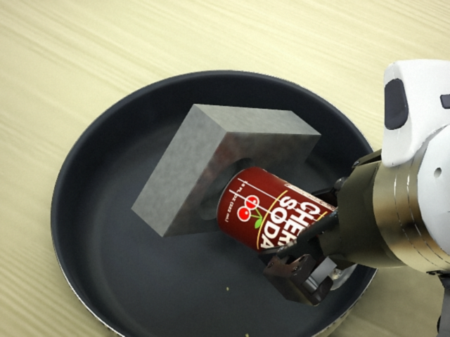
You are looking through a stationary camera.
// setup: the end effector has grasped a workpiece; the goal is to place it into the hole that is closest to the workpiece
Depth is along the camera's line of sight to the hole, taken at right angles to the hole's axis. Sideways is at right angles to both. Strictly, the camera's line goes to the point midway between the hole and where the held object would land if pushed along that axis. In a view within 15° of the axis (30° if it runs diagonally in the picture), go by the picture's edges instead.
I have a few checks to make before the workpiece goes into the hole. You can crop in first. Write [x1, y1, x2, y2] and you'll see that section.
[170, 120, 320, 270]
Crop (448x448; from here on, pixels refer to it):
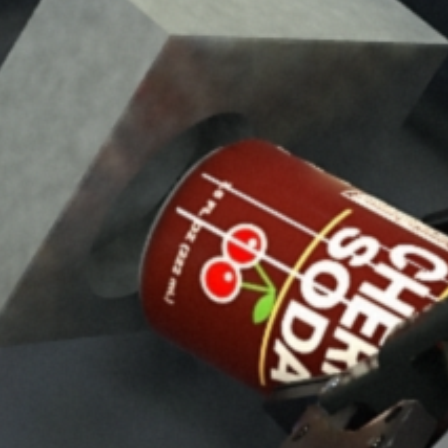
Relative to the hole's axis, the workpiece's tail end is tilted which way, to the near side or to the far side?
Near side
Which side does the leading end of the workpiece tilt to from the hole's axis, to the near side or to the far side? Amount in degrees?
5° to the far side
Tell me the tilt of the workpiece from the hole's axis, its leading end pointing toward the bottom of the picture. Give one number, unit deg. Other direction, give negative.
10
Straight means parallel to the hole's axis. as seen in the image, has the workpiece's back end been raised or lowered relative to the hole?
it's been raised.
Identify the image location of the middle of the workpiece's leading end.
[198, 230]
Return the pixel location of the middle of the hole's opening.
[172, 206]
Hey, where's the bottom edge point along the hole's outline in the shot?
[96, 294]
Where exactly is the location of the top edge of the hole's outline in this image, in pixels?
[248, 118]
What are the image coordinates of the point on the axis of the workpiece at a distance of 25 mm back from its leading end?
[274, 272]
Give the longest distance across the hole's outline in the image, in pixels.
232
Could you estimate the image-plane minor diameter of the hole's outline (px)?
93
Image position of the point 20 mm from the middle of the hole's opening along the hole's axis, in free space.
[226, 252]
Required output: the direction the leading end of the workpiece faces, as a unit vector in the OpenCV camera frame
[-0.77, -0.42, 0.48]
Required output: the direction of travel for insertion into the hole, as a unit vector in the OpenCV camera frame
[-0.69, -0.59, 0.41]
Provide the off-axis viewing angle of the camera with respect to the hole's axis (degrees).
66
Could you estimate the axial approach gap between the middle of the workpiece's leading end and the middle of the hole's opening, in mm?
9.2
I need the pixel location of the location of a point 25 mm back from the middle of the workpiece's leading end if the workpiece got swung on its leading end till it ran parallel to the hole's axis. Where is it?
[266, 289]
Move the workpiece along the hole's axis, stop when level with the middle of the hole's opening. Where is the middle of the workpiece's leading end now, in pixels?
[174, 209]
